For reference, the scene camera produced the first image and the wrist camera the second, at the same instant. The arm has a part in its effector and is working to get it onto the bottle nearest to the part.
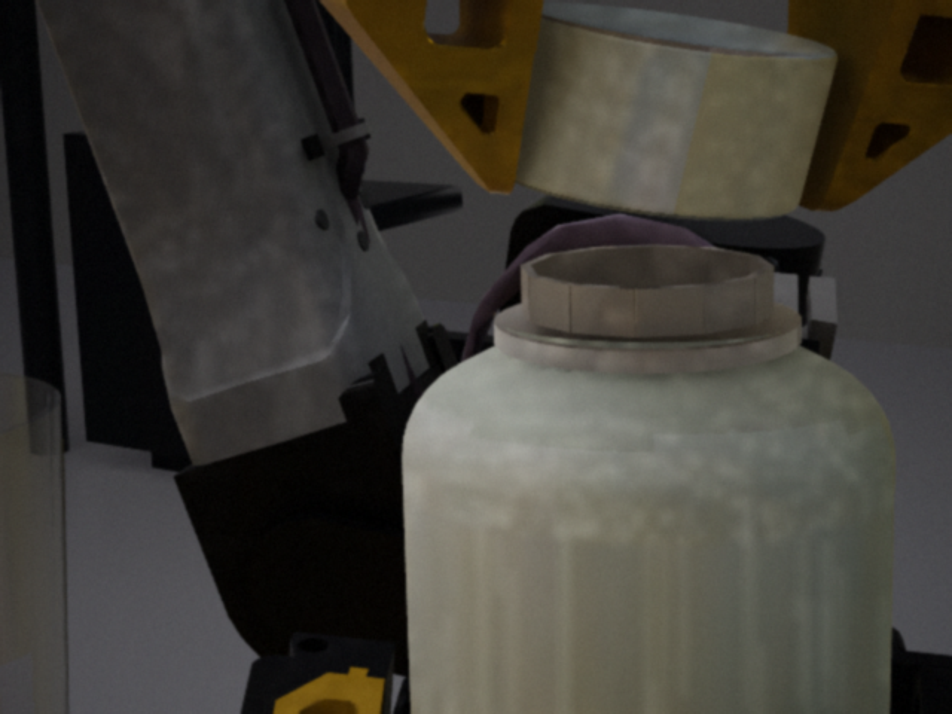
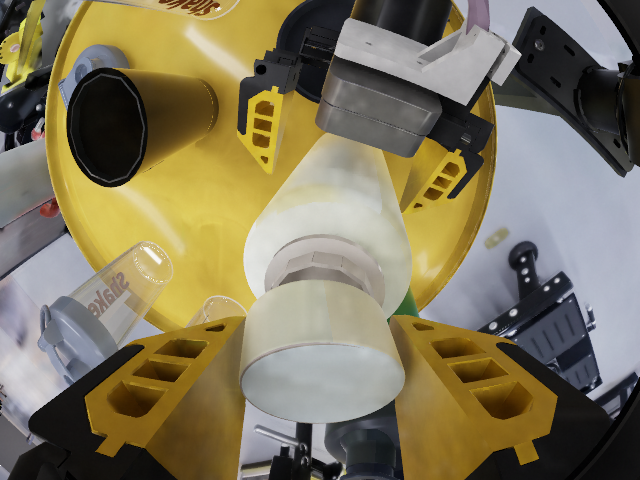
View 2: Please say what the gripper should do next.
Swing the part's back end 9° to the left and 3° toward the viewer, pivoting on its leading end. Then guide it straight on.
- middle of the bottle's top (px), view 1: (644, 265)
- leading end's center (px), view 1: (643, 189)
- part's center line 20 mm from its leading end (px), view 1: (667, 49)
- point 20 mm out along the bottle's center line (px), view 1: (643, 125)
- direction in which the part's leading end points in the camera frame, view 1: [-0.14, 0.95, 0.27]
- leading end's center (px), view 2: (315, 328)
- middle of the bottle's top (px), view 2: (319, 307)
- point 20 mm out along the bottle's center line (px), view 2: (311, 350)
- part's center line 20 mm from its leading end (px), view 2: (316, 382)
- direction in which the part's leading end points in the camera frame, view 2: [-0.03, -0.53, 0.85]
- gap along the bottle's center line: 11.0 mm
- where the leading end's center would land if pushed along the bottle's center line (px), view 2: (319, 307)
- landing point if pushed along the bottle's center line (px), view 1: (644, 265)

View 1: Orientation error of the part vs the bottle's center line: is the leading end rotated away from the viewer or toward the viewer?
away
